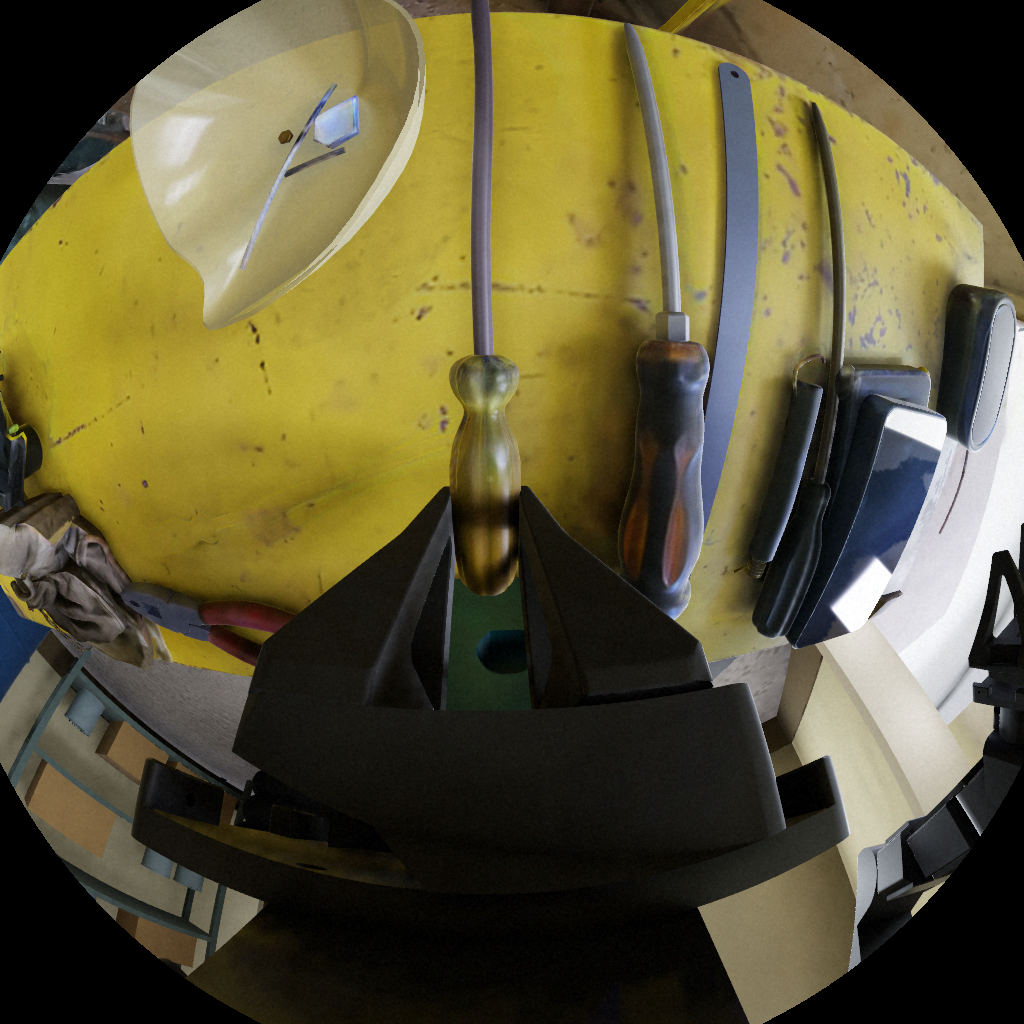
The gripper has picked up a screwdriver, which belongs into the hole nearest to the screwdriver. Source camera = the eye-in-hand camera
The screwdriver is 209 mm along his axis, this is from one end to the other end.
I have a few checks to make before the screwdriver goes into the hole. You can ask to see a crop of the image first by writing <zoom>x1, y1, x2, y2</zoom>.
<zoom>270, 330, 650, 710</zoom>
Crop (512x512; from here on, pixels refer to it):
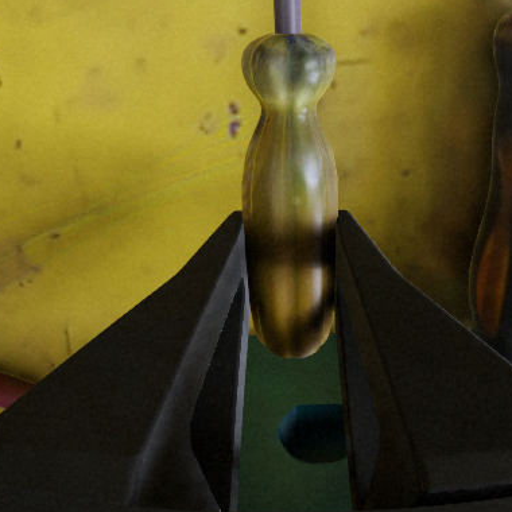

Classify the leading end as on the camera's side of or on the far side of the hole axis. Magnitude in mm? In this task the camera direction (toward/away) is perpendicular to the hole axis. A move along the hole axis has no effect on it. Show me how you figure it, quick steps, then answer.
Leading end at [294, 345], hole at [319, 430]
Gap along the axis ≈ 29.0 mm
Pushed straight in, it lands at [299, 423]
Its miss has a component of 7.7 px away from the camera
Scale that way ≈ 2.73 px/mm
Offset = 7.7 / 2.73 = 2.8 mm
Answer: 2.8 mm to the far side

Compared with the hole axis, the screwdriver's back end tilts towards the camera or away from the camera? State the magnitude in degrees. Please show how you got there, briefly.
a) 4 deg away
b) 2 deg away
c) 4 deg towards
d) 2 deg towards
If it were straight, the screwdriver would be seen about 49° from end-on
It's seen about 53° from end-on
Its back end leans 53 - 49 = 4° away from the camera, so its leading end points towards the camera
Answer: a

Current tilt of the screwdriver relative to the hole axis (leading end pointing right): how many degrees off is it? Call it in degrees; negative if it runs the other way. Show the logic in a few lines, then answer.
Leading end at [294, 345]
50 mm back along its center line: [285, 142]
If it were straight, that would be at [283, 147]
The difference has a component of 1.6 px right
At about 5.09 px/mm, that's 1.6 / 5.09 = 0.3 mm
Its back end leans asin(0.3 / 50) = 0° that way
Answer: 0
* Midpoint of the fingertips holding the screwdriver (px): [291, 232]
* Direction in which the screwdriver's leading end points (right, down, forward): [0.01, 0.90, 0.44]
